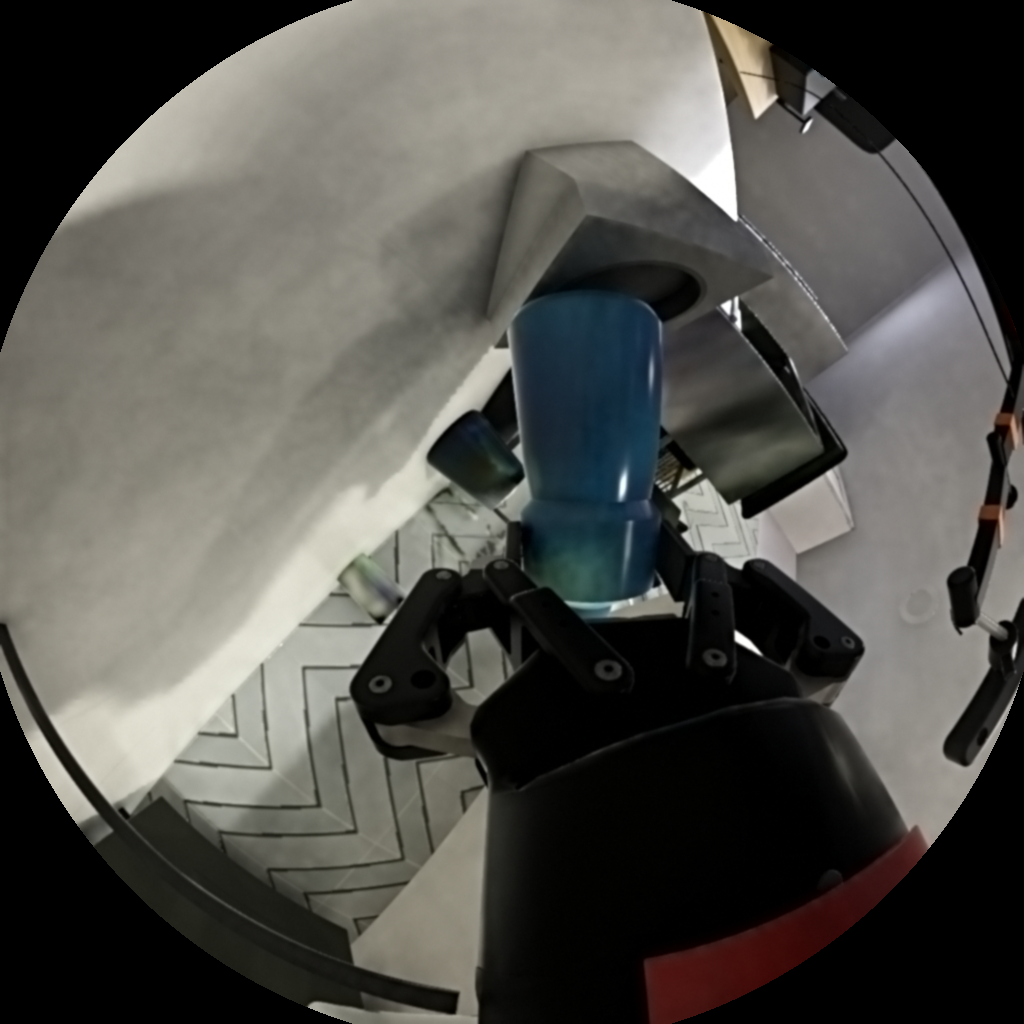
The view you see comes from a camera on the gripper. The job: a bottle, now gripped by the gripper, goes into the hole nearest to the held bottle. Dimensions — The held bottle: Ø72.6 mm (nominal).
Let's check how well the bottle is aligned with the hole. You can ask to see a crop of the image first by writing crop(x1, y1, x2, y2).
crop(320, 130, 880, 690)
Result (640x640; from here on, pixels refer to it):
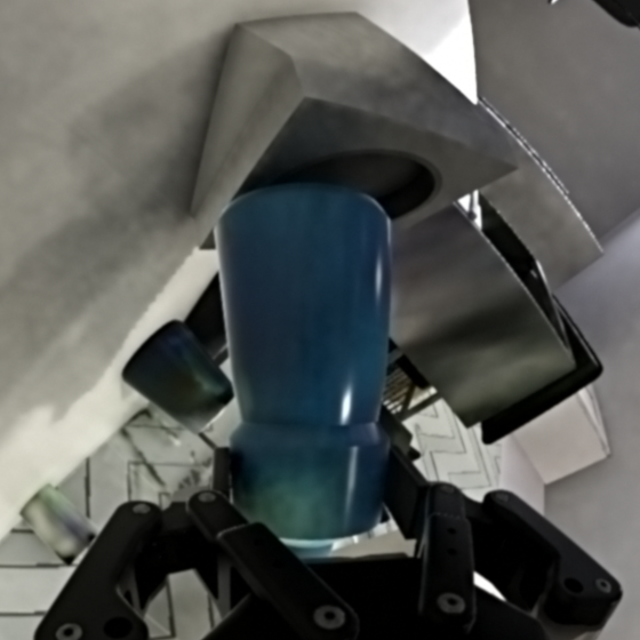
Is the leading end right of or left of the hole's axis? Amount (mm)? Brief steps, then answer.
Leading end at (302, 219), hole at (351, 198)
Gap along the axis ≈ 6.5 mm
Pushed straight in, it lands at (299, 205)
Its miss has a component of 51.9 px left
Scale that way ≈ 2.37 px/mm
Offset = 51.9 / 2.37 = 21.9 mm
Answer: Left, 21.9 mm
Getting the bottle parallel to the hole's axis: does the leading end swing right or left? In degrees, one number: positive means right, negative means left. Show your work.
Leading end at (302, 219)
50 mm back along its center line: (308, 336)
If it were straight, that would be at (325, 334)
The difference has a component of 17.0 px left
At about 2.51 px/mm, that's 17.0 / 2.51 = 6.8 mm
Its back end leans asin(6.8 / 50) = 8° that way, so its leading end points right
Answer: -8
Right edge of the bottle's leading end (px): (385, 215)
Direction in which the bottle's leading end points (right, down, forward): [-0.02, -0.99, -0.11]
